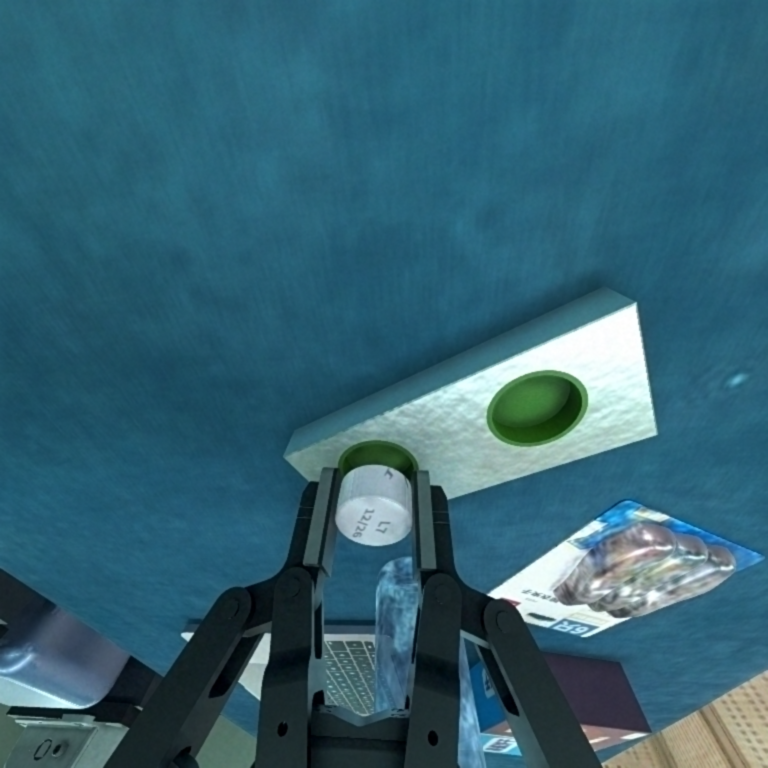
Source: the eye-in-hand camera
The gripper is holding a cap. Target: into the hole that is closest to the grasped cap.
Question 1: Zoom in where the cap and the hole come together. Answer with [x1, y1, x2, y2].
[300, 390, 450, 540]
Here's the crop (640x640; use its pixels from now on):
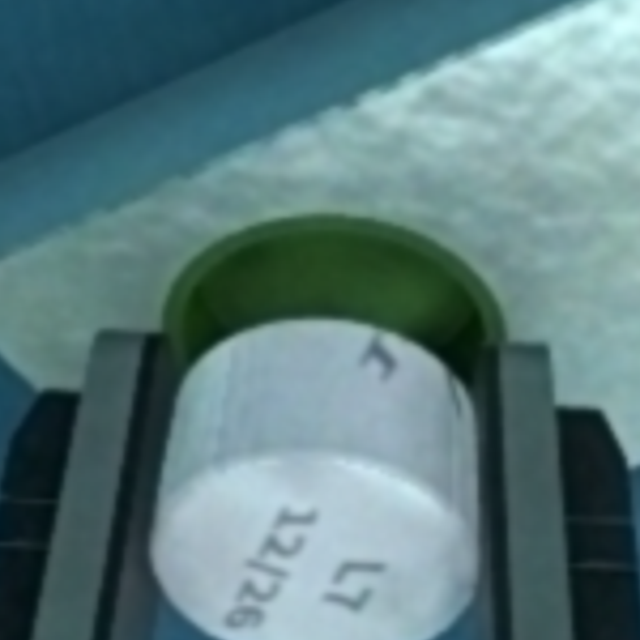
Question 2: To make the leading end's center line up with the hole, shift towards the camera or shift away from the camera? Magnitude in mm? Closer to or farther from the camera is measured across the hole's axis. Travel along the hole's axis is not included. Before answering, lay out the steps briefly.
Leading end at (325, 427), hole at (333, 342)
Gap along the axis ≈ 11.1 mm
Pushed straight in, it lands at (332, 345)
Its miss has a component of 3.3 px away from the camera
Scale that way ≈ 6.01 px/mm
Offset = 3.3 / 6.01 = 0.5 mm
Answer: 0.5 mm towards
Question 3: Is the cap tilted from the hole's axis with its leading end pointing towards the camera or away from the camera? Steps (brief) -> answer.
If it were straight, the cap would be seen about 52° from end-on
It's seen about 50° from end-on
Its back end leans 52 - 50 = 2° towards the camera, so its leading end points away from the camera
Answer: Away
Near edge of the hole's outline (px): (342, 230)
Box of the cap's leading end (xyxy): [176, 316, 476, 525]
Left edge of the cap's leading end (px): (175, 413)
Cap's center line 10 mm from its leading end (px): (317, 507)
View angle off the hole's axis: 49 degrees
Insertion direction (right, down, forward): [0.05, -0.54, 0.84]
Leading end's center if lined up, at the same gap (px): (326, 423)
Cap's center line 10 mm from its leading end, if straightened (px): (318, 510)
